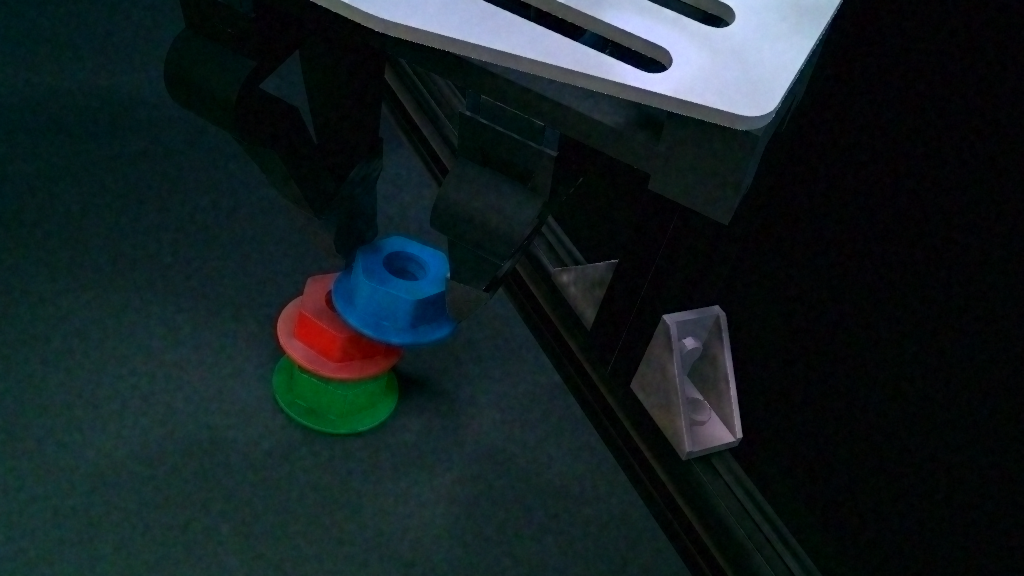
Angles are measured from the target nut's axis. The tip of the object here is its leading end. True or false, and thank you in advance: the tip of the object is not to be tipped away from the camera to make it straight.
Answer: False

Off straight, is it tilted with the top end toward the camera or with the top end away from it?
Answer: Top away

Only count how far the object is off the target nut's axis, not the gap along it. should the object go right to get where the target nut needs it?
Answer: no

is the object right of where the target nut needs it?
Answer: yes

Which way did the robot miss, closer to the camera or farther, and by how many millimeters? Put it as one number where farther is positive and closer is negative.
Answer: -1.6 mm

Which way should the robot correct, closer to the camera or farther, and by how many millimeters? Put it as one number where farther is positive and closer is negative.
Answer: +1.6 mm
